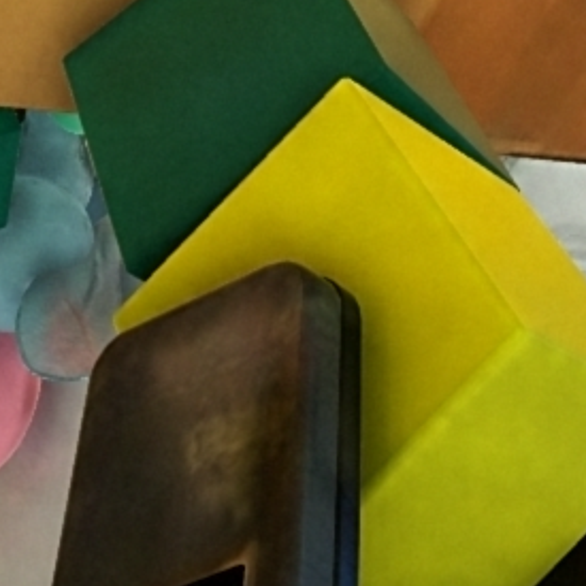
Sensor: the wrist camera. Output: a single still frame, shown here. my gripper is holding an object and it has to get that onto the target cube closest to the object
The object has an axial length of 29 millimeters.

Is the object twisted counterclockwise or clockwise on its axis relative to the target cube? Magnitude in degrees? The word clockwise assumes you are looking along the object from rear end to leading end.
counterclockwise, 5.9°
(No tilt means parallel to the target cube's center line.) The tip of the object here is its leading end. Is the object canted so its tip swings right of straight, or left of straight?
Left
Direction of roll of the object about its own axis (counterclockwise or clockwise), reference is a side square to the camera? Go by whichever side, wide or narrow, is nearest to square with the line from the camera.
counterclockwise
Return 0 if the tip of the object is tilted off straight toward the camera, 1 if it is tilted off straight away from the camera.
1
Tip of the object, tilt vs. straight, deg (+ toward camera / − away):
-2.4°
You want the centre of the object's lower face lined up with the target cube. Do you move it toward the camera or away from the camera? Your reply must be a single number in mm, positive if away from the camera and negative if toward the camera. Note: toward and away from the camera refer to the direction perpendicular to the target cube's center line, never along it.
1.6
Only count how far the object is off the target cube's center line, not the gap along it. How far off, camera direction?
1.6 mm too close to the camera.
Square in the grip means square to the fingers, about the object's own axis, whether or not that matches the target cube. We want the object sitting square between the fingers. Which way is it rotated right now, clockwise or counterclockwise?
Right now it's rotated counterclockwise, by 2.7°.
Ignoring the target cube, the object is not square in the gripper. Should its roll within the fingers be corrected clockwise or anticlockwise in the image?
Clockwise
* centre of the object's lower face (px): (329,246)
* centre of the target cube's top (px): (341,232)
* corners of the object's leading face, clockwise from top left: (342,71), (516,187), (317,392), (107,316)
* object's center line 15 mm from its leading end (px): (402,370)
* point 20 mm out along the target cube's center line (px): (427,412)
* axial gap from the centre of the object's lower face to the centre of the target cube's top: 1.9 mm
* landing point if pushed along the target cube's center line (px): (322,231)
